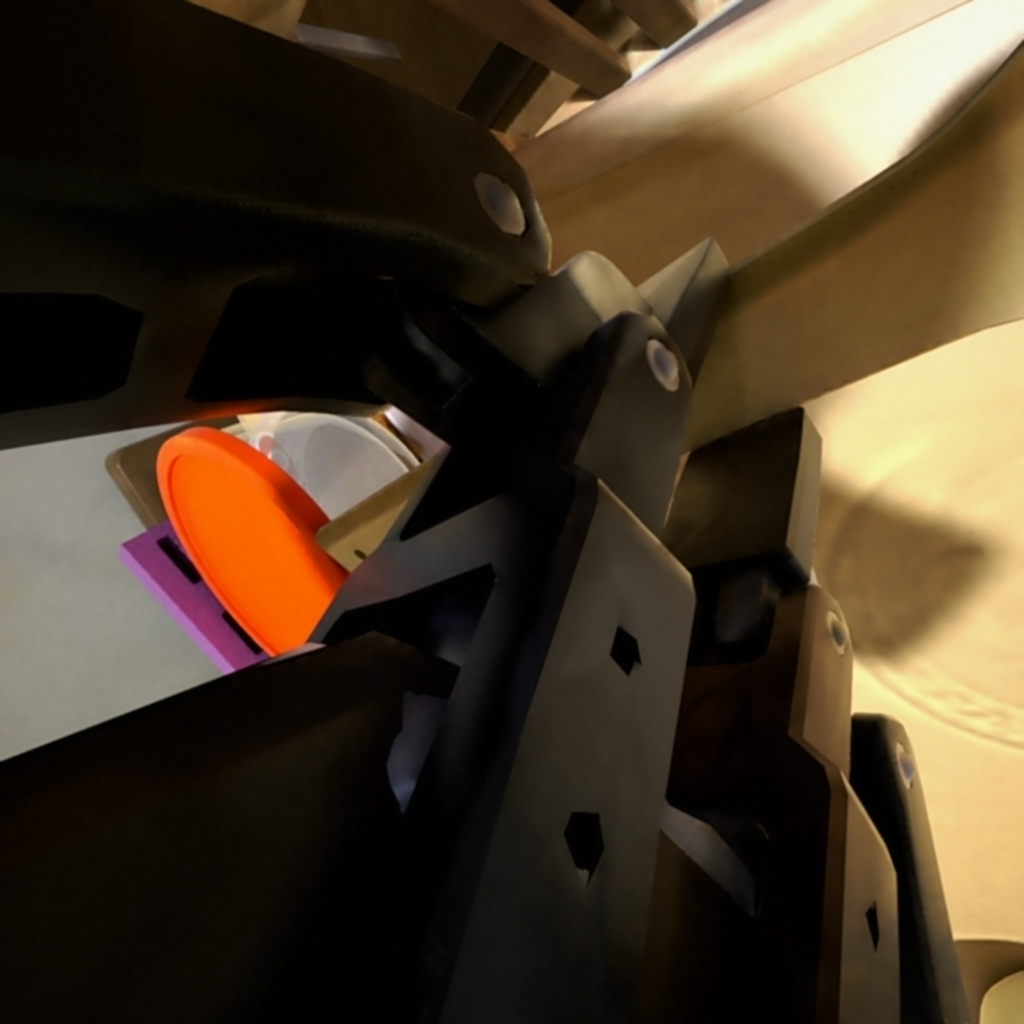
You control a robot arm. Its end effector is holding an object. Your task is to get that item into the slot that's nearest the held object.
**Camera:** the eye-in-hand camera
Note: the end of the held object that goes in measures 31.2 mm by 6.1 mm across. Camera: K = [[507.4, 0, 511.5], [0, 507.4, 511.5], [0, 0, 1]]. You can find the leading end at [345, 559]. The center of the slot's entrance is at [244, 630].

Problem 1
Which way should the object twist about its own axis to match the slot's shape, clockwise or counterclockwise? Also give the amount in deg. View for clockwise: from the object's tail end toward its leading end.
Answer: 12 degrees clockwise
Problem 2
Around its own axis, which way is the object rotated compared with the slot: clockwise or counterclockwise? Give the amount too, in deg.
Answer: 12 degrees counterclockwise
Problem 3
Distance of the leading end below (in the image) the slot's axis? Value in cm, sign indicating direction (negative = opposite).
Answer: 0.03
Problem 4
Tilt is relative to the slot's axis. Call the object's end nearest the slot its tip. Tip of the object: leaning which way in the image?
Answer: Left
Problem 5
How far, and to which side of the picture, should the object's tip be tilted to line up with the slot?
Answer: 2° to the right
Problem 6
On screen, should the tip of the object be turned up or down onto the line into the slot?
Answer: down
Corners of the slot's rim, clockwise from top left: [219, 614], [233, 605], [269, 646], [256, 656]
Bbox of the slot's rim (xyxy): [219, 605, 269, 656]
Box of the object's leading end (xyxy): [312, 529, 377, 588]
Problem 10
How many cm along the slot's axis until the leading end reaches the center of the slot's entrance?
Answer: Hard to tell when looking along the axis: roughly 13.50 to 17.30 cm. A side view would settle it.
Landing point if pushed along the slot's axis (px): [245, 631]
